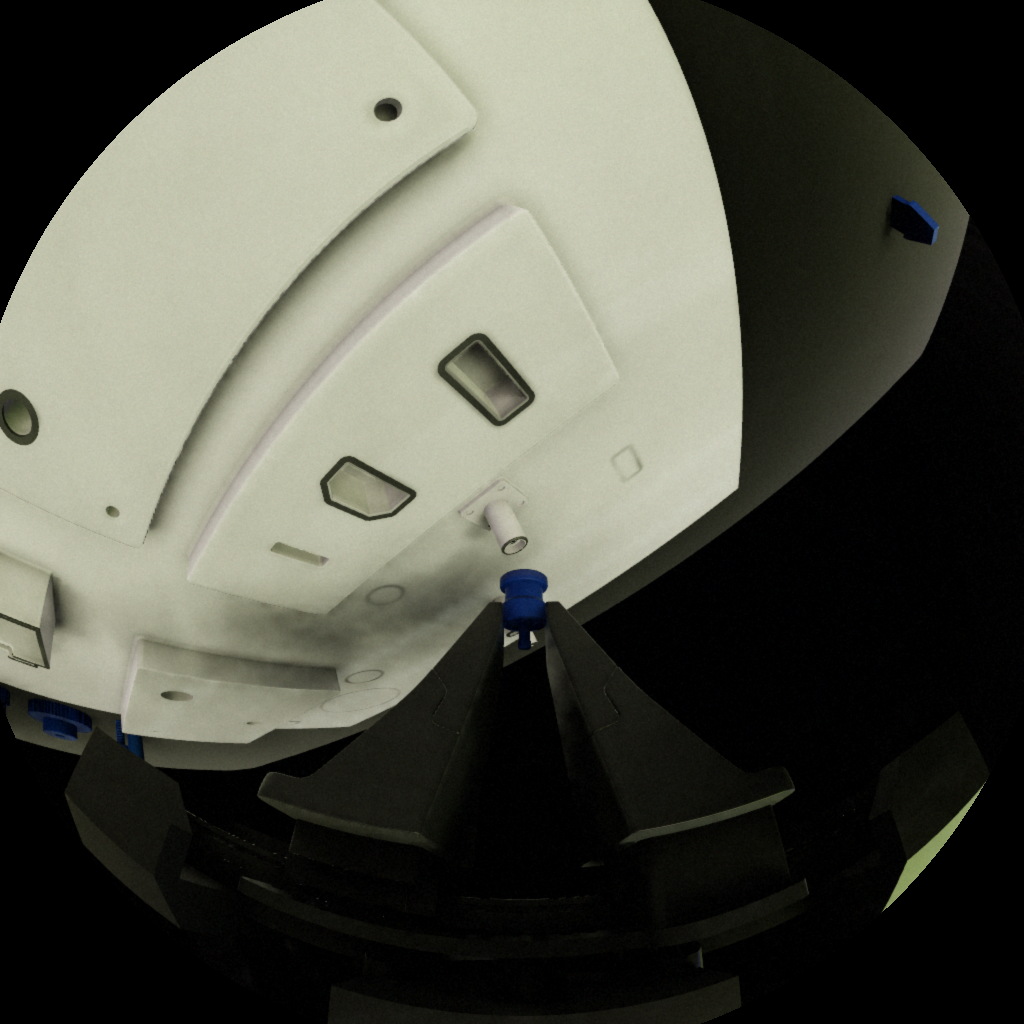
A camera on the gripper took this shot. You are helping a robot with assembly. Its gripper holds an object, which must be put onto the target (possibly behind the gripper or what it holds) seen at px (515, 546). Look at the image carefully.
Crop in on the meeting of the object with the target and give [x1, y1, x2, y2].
[440, 480, 610, 650]
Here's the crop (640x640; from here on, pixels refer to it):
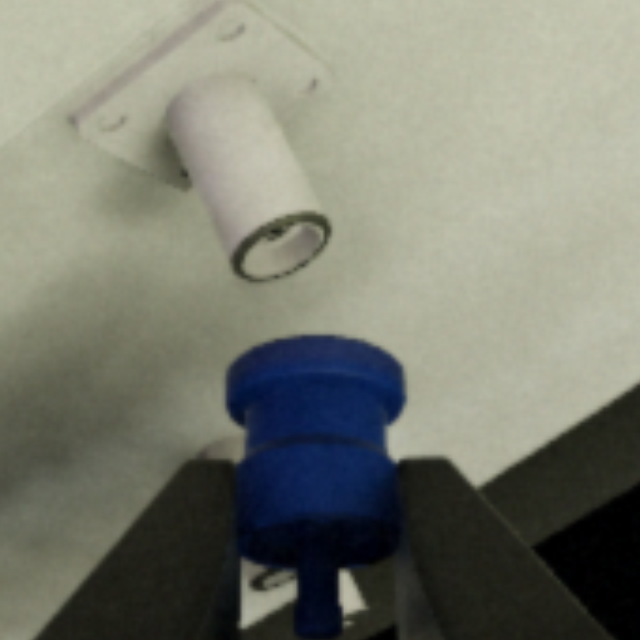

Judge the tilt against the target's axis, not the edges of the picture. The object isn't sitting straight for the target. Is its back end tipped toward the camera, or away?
Toward

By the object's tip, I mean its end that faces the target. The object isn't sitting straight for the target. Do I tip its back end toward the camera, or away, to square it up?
Away

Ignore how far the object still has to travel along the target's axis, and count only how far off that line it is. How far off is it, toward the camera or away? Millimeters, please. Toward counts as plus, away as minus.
-8.3 mm

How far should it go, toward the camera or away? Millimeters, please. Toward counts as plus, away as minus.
+8.3 mm

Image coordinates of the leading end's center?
(315, 373)

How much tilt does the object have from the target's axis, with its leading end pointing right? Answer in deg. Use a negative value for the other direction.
+22

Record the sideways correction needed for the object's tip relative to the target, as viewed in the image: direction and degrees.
Left, 22°

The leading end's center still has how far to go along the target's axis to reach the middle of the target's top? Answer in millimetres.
6.8 mm

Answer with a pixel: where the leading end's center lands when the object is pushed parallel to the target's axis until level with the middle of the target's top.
(281, 304)

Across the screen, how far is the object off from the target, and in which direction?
2.0 mm to the left

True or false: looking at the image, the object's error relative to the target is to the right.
False

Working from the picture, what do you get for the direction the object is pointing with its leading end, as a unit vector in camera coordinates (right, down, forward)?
[0.00, -0.81, 0.59]

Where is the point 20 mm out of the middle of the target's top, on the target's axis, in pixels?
(393, 472)

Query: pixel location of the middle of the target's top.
(283, 251)

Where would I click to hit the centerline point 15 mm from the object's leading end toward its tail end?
(317, 550)

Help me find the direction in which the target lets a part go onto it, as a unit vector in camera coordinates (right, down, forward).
[-0.39, -0.75, 0.54]

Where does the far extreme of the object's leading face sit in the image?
(330, 409)
